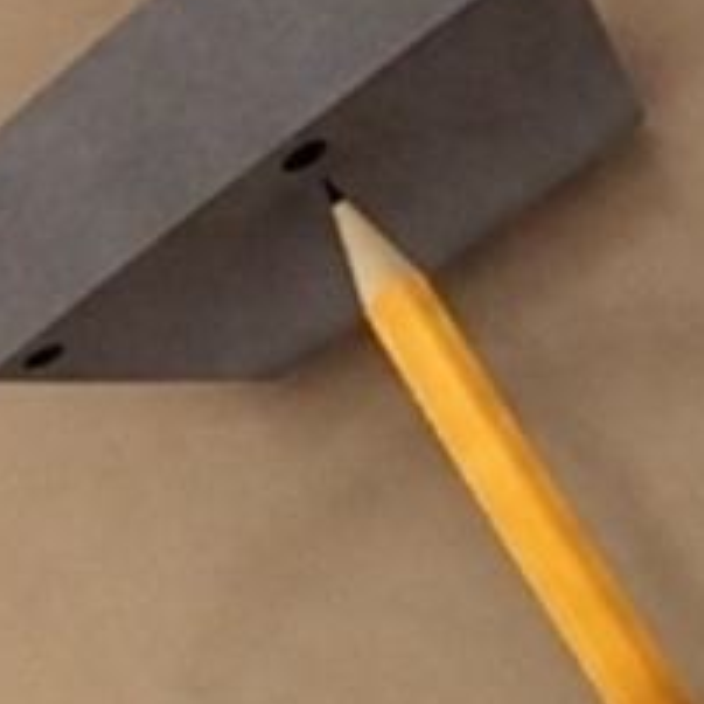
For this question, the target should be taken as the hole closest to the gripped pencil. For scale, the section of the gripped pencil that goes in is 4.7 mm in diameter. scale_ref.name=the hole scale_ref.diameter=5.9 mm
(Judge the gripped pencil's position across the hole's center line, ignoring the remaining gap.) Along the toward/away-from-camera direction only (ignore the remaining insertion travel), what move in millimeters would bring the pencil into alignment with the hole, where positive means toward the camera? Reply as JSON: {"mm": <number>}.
{"mm": 3}
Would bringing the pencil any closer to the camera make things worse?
No
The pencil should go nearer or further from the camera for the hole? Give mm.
Nearer, 3 mm.
